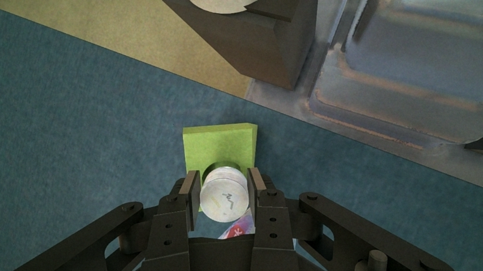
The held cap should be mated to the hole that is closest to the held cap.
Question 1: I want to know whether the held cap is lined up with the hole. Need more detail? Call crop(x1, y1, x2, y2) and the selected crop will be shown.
crop(170, 120, 270, 220)
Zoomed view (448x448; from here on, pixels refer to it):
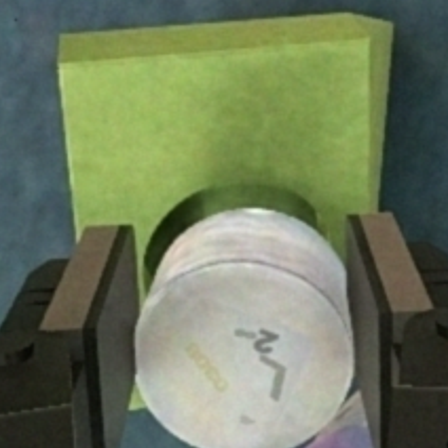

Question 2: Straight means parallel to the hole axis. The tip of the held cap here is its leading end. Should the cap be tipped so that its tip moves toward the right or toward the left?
Its tip should move toward the left.

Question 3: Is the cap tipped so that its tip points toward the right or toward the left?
Its tip points toward the right.

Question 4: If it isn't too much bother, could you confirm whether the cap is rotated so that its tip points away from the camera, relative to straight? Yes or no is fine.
Yes

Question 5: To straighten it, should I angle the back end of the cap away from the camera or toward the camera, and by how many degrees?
Away from the camera, 9 degrees

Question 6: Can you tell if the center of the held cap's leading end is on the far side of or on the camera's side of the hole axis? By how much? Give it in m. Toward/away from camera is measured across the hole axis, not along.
Camera's side, 0.002 m

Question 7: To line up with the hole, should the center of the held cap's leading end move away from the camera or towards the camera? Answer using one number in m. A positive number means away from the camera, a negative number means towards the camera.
0.002

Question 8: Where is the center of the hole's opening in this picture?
(239, 266)

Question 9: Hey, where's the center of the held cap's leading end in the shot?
(252, 297)

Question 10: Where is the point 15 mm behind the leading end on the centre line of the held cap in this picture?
(245, 342)

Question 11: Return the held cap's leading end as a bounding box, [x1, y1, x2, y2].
[155, 206, 350, 384]

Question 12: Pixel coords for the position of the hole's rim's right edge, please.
(329, 238)

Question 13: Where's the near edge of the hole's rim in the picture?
(215, 184)

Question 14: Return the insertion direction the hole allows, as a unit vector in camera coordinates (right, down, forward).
[-0.22, -0.33, 0.92]

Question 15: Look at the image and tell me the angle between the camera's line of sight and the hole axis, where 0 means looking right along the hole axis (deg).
31°

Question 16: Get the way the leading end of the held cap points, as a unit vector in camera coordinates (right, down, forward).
[0.00, -0.24, 0.97]

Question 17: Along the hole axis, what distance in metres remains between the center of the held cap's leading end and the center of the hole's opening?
0.014 m

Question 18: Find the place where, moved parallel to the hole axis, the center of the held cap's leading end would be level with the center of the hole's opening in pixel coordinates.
(241, 257)

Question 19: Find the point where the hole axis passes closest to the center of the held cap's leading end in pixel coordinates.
(250, 306)
